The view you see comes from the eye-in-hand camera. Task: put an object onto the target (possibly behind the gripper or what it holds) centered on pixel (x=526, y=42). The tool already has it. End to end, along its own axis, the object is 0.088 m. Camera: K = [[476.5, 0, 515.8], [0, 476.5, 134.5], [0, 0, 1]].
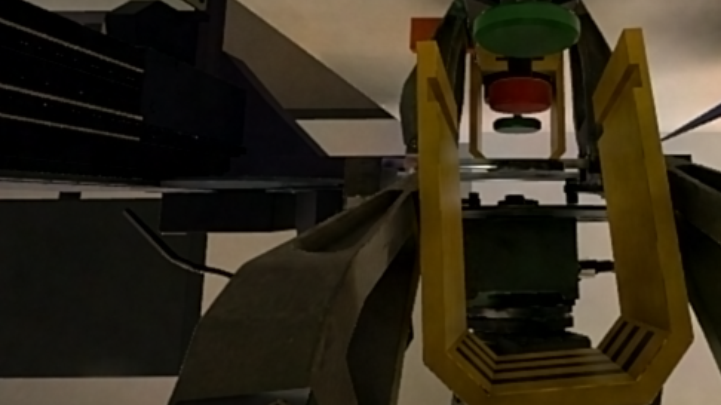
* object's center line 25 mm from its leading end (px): (533, 151)
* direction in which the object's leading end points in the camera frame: [-0.08, -0.96, 0.28]
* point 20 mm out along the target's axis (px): (527, 107)
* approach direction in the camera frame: [-0.01, -0.99, 0.15]
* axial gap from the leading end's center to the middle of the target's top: 8.5 mm
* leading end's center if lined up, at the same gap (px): (526, 69)
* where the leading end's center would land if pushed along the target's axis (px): (526, 47)
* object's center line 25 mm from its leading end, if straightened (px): (527, 153)

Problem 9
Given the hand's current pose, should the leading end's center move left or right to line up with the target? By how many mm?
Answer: 0.0 mm

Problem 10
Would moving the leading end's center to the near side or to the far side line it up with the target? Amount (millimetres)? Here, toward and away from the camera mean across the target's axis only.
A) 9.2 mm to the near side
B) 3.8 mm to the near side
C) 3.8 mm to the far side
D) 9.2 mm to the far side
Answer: B

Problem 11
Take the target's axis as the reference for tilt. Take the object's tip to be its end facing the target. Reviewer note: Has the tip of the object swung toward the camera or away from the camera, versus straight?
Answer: The tip has swung 8.0° away from the camera.

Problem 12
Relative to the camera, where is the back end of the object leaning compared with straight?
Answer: Toward the camera
